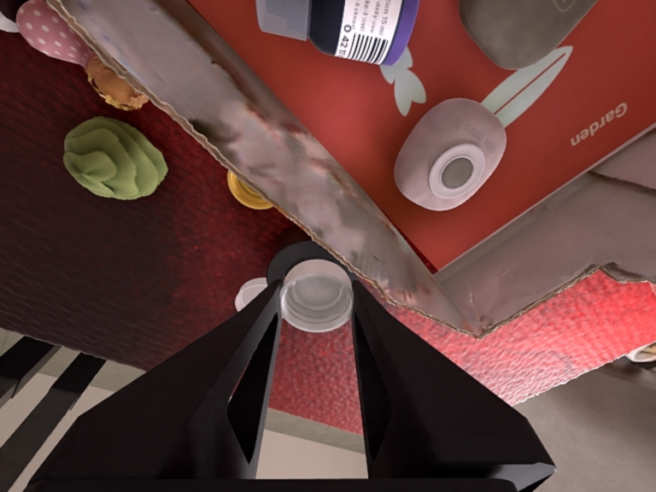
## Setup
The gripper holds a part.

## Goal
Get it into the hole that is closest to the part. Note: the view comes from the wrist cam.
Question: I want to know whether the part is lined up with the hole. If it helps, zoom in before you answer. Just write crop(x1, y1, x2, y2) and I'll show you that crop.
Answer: crop(230, 120, 450, 340)
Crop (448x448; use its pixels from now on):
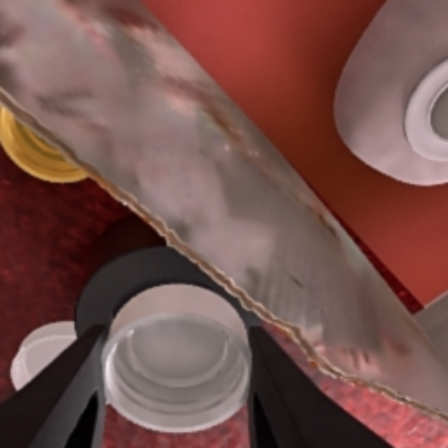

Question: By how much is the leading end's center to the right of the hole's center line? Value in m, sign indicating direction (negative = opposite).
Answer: 0.0022

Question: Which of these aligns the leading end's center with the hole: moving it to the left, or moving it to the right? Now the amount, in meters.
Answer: 0.0022 m left

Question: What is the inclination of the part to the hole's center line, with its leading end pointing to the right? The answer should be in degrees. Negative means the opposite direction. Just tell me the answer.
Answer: 4

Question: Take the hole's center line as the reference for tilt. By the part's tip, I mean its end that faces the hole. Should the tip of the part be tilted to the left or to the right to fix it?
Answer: The tip should be tilted to the left.

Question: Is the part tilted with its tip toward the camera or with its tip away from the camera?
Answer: It's tilted 5° with its tip away from the camera.

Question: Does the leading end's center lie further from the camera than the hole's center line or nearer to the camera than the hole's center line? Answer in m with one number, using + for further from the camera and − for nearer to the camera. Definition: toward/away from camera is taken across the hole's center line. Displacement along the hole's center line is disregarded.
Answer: -0.0223

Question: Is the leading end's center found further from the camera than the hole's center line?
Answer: no

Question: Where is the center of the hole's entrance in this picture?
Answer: x=170, y=325

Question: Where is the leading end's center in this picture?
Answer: x=178, y=339

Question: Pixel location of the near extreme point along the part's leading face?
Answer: x=175, y=281

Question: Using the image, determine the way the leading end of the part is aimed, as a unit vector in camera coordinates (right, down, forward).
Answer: [-0.01, -0.46, 0.89]

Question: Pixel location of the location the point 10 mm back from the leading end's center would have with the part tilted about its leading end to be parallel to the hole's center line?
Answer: x=181, y=368

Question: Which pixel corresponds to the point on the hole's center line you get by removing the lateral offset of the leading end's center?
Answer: x=174, y=401

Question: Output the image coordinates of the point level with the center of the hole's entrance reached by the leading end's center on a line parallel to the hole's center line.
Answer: x=173, y=268
